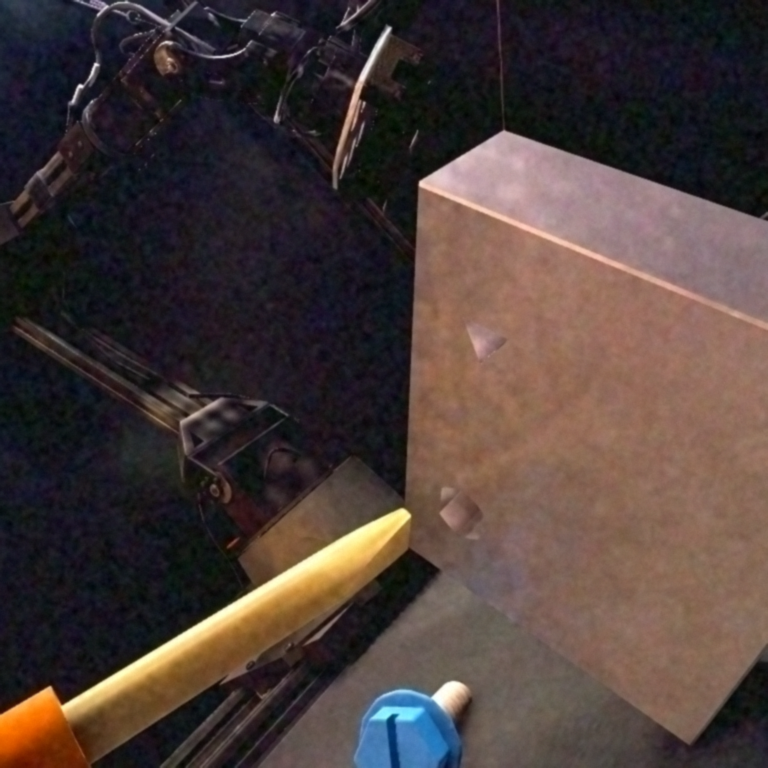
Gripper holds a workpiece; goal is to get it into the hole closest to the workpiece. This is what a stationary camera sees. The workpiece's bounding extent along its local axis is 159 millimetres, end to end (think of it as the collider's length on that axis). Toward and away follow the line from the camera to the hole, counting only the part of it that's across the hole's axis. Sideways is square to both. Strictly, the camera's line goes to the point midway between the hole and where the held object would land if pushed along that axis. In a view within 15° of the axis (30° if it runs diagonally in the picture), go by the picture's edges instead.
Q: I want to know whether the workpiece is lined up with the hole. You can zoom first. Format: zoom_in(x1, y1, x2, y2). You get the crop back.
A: zoom_in(230, 400, 580, 750)
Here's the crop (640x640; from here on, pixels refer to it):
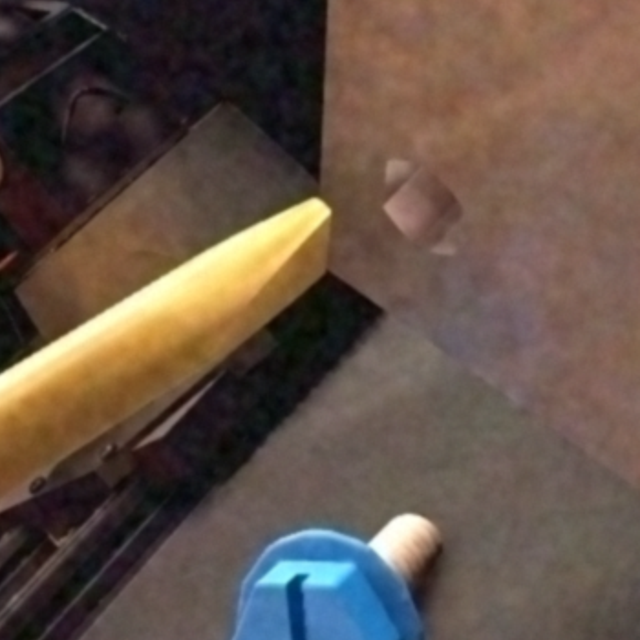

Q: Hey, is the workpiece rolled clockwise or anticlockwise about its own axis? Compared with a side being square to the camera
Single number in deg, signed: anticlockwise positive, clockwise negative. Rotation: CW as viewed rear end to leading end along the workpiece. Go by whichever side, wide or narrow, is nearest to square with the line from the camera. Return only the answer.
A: +29

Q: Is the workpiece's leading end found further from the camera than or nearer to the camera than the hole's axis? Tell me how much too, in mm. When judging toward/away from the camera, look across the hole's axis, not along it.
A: 3.8 mm further

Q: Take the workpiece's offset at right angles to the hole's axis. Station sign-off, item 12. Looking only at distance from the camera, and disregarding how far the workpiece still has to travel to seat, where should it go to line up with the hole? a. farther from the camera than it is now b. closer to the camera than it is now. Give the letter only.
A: b

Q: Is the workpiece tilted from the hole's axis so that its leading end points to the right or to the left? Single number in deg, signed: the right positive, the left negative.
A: +12
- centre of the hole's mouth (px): (421, 208)
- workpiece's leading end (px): (322, 234)
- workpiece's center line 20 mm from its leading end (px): (191, 316)
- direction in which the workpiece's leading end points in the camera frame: [0.78, -0.39, 0.49]
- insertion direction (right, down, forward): [0.64, -0.53, 0.56]
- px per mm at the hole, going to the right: 8.1

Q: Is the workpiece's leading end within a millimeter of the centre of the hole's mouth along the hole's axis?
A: no
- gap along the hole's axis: 10.5 mm
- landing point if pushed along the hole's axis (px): (373, 182)
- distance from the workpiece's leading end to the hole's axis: 7.6 mm
